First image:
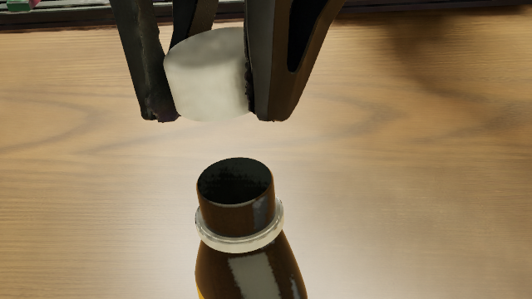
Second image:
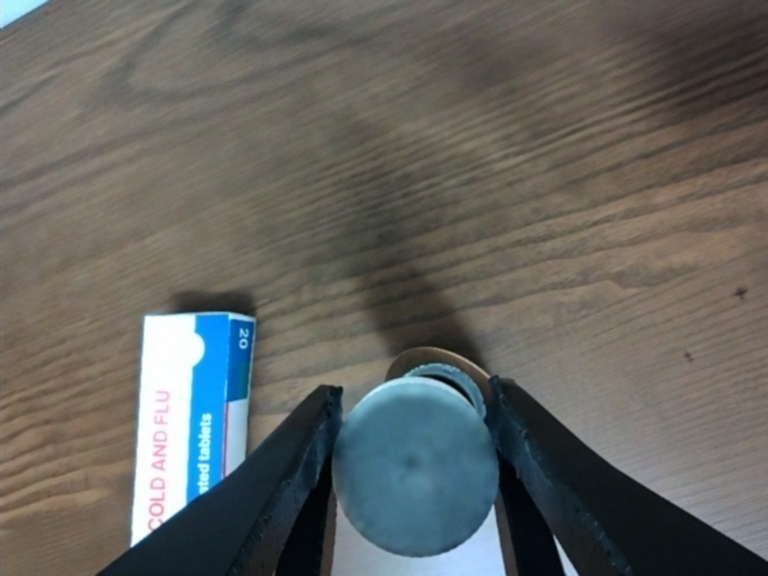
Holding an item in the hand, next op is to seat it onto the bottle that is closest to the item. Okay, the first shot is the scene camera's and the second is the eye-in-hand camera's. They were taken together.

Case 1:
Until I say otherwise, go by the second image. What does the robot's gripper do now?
Swing the item's tail end 7 degrees left, pivoting on its leading end. Shift the item 2 mm up in the image. Then push it straight on.
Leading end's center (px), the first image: [226, 95]
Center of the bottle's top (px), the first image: [234, 179]
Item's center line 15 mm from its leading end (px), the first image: [214, 48]
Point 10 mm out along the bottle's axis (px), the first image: [230, 154]
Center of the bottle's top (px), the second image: [431, 419]
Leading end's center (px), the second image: [415, 450]
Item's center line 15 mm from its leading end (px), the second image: [413, 469]
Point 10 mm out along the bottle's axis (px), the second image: [426, 425]
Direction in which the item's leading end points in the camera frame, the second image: [0.08, 0.14, 0.99]
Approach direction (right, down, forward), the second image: [0.21, 0.15, 0.97]
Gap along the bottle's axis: 30 mm
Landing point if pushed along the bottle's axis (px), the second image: [430, 427]
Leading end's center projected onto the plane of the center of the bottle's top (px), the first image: [237, 175]
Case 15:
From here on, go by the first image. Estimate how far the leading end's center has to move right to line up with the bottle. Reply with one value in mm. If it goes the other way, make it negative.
-1
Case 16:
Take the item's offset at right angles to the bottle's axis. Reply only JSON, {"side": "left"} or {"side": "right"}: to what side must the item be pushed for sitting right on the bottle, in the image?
{"side": "left"}
